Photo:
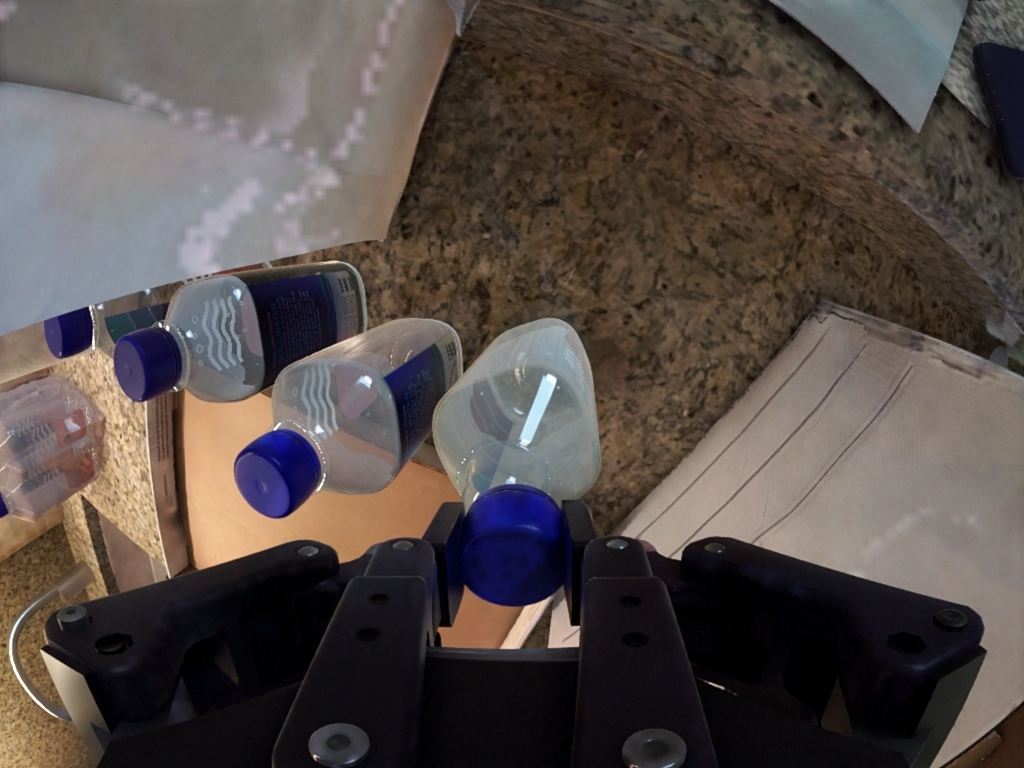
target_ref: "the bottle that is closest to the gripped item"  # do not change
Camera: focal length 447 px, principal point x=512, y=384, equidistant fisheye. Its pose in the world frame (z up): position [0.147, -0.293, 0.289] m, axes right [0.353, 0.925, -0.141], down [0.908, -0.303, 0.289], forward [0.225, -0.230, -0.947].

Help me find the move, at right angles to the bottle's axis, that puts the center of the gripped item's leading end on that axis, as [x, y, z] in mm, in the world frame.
[-1.8, -6.9, 0.0]
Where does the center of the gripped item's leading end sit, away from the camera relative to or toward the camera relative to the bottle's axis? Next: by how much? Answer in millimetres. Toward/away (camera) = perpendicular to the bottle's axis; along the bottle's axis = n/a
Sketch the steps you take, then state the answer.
Leading end at x=514, y=523, bottle at x=493, y=514
Gap along the axis ≈ 5.1 mm
Pushed straight on, it lands at x=516, y=514
Its miss has a component of 6.4 px toward the camera
Scale that way ≈ 2.66 px/mm
Offset = 6.4 / 2.66 = 2.4 mm
Answer: 2.4 mm toward
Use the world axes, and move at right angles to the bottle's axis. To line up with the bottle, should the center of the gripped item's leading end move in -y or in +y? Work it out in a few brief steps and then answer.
Move right ≈ -6.7 mm, along [0.56, 0.83, 0.00]
Move away from the camera ≈ 2.4 mm, along [0.83, -0.56, 0.00]
y: -6.7 × 0.83 + 2.4 × -0.56 = -6.9 mm
Answer: -y
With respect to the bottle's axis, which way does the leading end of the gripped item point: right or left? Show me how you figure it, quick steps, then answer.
Leading end at x=514, y=523
20 mm back along its center line: x=513, y=567
If it were straight, that would be at x=503, y=566
The difference has a component of 9.5 px right
At about 3.9 px/mm, that's 9.5 / 3.9 = 2.4 mm
Its back end leans asin(2.4 / 20) = 7° that way, so its leading end points left
Answer: left
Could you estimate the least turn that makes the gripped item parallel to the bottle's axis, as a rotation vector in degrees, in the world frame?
[7, -3, 0]
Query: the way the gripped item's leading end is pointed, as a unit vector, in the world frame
[-0.05, -0.11, -0.99]
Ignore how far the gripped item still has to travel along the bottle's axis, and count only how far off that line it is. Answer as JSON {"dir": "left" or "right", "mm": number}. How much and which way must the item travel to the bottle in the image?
{"dir": "left", "mm": 6.7}
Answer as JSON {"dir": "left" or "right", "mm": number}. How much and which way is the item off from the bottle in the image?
{"dir": "right", "mm": 6.7}
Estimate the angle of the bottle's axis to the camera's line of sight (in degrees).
35
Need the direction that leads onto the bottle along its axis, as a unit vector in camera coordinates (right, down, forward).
[0.14, -0.29, 0.95]
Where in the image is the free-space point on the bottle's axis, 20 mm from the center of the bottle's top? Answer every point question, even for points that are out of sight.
x=480, y=554
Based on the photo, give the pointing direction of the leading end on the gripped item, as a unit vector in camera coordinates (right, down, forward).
[0.02, -0.30, 0.95]
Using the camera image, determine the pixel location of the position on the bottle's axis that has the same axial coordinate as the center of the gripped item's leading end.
x=490, y=523
